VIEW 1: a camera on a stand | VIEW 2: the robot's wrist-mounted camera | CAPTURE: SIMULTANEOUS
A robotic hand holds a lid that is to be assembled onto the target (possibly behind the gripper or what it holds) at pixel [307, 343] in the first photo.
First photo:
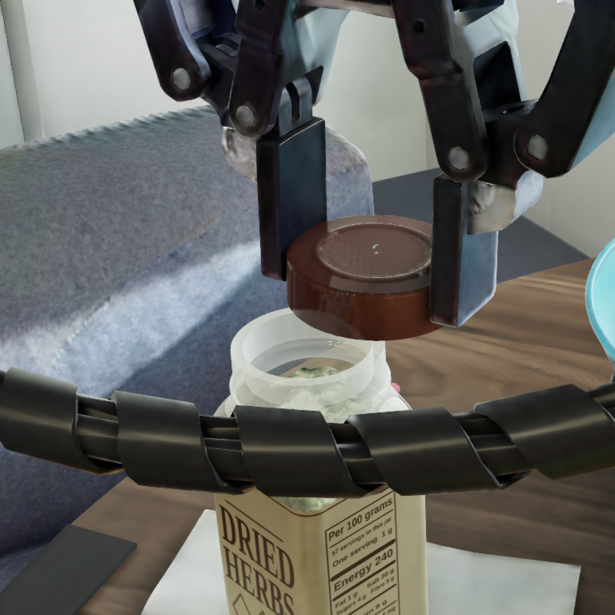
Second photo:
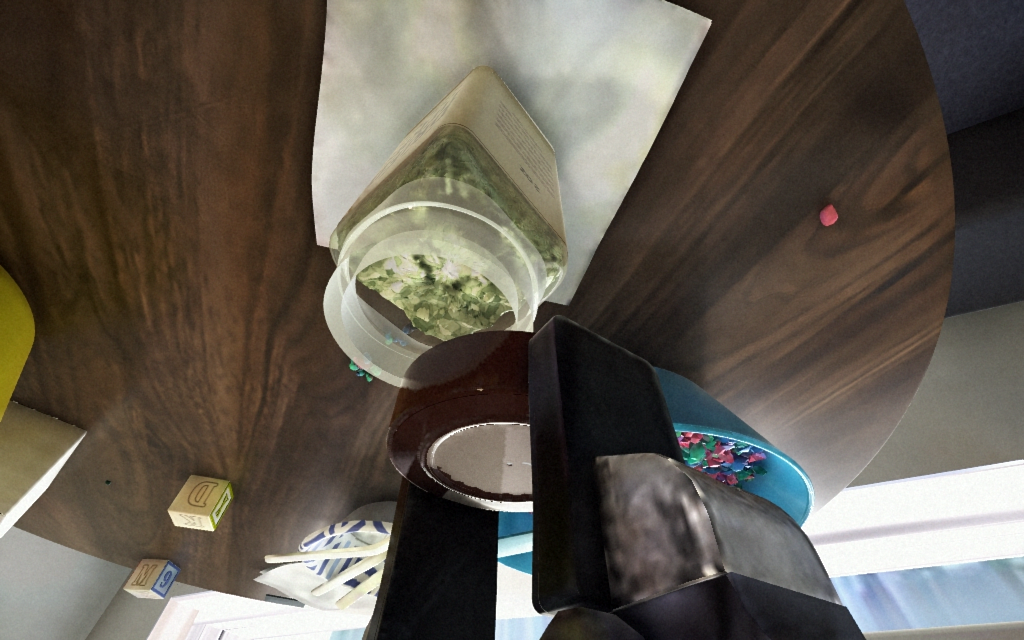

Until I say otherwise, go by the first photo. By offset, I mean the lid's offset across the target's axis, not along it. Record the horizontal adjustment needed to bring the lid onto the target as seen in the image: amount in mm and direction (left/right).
17.2 mm left
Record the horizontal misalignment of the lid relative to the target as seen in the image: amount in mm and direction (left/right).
17.2 mm right
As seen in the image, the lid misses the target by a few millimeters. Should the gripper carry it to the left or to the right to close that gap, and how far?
To the left, 17.2 mm
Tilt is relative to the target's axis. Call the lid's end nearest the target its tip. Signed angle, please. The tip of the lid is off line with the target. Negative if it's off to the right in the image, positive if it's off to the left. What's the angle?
3°
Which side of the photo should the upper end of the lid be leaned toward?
The left.
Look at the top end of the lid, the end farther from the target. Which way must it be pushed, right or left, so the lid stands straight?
Left
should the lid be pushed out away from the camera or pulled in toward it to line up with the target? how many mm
pulled in toward the camera, 15.4 mm
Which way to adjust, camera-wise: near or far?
Near.
